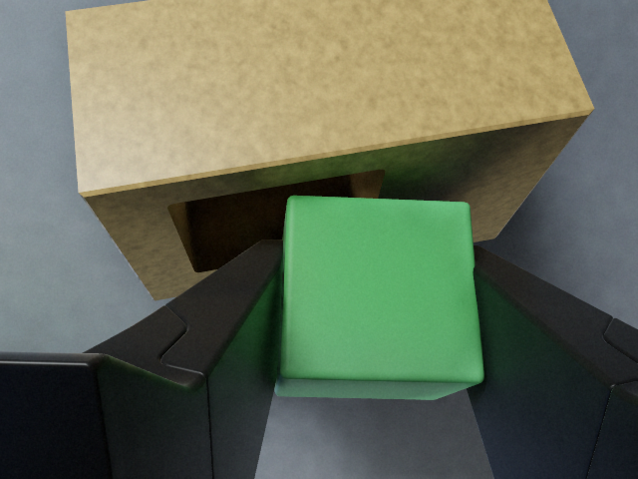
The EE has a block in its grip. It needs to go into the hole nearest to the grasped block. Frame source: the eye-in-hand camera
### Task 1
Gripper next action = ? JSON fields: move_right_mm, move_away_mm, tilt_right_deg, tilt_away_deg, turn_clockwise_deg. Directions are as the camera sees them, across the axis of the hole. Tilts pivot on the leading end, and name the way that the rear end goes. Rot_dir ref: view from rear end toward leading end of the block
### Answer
{"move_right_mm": -15.3, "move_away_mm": -0.2, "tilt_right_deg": 13, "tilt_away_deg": -1, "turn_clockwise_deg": -3}
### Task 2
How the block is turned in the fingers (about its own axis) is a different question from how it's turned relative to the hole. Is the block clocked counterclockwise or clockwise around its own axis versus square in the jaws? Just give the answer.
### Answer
Clockwise
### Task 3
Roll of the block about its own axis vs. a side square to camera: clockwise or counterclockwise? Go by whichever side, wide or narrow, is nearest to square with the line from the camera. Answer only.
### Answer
Clockwise
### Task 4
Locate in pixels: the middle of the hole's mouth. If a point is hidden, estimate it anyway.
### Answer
x=280, y=226
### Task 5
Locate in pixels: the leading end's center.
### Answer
x=367, y=220
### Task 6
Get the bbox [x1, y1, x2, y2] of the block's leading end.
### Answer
[283, 185, 470, 247]
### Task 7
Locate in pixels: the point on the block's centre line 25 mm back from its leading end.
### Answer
x=369, y=363
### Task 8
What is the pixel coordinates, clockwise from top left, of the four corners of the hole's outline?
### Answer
x=166, y=204, x=386, y=168, x=365, y=242, x=195, y=273
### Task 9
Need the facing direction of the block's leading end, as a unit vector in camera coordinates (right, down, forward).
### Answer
[0.01, -0.94, 0.34]
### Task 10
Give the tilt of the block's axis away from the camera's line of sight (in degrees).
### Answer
69°
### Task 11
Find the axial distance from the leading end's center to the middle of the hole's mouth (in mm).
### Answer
2.4 mm
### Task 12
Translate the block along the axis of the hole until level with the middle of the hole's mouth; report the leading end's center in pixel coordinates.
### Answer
x=364, y=207
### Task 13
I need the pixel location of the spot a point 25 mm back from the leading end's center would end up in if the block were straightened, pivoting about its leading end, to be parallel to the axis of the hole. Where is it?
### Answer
x=403, y=359
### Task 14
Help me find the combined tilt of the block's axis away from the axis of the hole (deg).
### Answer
13°
